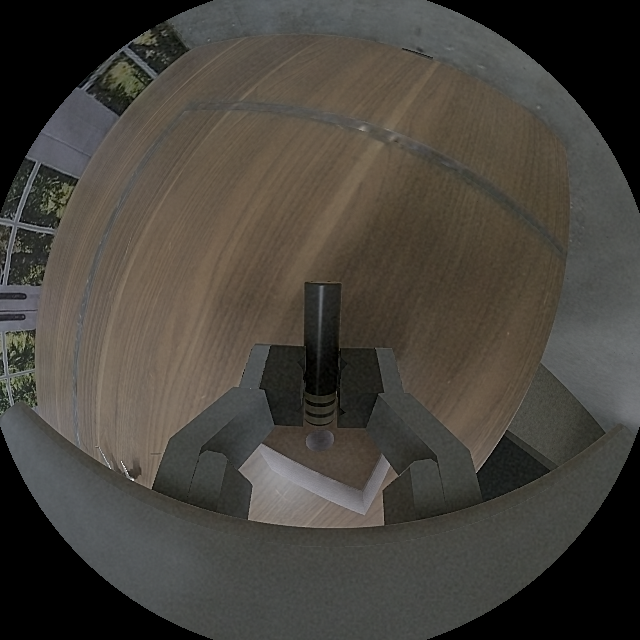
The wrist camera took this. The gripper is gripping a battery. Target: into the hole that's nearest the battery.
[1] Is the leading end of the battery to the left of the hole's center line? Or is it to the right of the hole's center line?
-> Right

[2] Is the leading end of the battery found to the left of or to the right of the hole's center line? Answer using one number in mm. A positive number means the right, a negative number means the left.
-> +1.8
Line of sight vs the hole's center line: 36°
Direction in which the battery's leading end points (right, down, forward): [-0.03, 0.97, 0.24]

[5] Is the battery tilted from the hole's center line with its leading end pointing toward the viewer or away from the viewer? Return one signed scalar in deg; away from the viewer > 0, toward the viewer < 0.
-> -9

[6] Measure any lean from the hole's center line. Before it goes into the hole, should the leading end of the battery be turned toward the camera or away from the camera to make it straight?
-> away
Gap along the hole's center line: 15.4 mm
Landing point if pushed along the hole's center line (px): (326, 444)
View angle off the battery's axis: 52°
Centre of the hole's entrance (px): (319, 440)
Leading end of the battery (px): (319, 419)
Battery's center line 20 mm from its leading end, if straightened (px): (306, 374)
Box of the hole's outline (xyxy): [305, 429, 334, 451]
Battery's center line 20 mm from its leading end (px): (320, 366)

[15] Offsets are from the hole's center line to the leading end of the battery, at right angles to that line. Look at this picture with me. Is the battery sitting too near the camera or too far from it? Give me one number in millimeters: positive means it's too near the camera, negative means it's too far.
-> +2.9 mm

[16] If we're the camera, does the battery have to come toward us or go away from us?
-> away from us

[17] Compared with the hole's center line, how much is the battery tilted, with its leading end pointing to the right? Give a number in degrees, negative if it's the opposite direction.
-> -13

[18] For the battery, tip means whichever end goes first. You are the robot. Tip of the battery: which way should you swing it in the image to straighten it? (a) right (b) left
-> a
